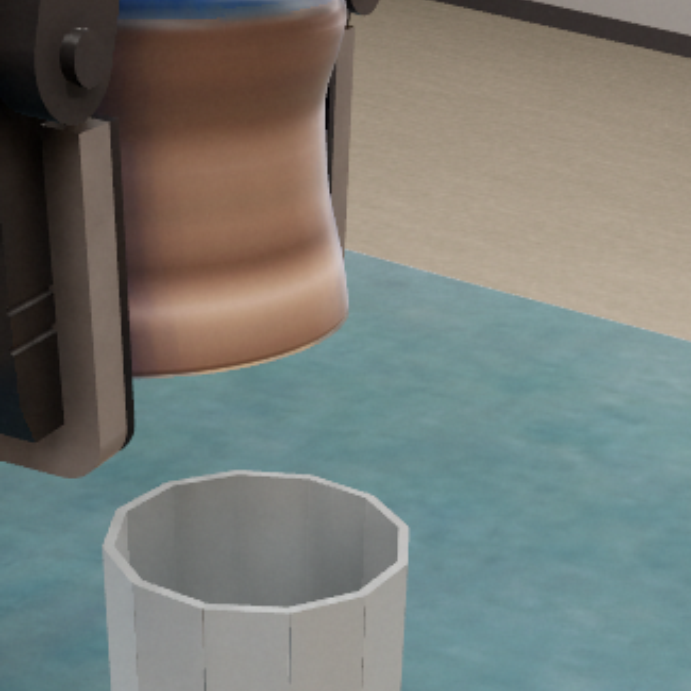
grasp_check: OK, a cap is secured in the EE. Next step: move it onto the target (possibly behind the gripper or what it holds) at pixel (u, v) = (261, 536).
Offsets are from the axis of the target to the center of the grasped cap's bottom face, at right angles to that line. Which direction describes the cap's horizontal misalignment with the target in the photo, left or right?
Left
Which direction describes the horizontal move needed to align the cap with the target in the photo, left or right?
Right
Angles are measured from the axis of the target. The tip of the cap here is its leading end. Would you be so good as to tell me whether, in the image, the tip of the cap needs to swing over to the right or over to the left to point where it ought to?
It needs to swing 4.2° over to the left.
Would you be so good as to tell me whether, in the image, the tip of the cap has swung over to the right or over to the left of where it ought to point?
It has swung 4.2° over to the right.
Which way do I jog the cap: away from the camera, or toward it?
away
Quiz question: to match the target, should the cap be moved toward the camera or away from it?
Away from it
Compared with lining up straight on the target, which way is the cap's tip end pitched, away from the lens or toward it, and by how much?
Toward the lens, 2.6°
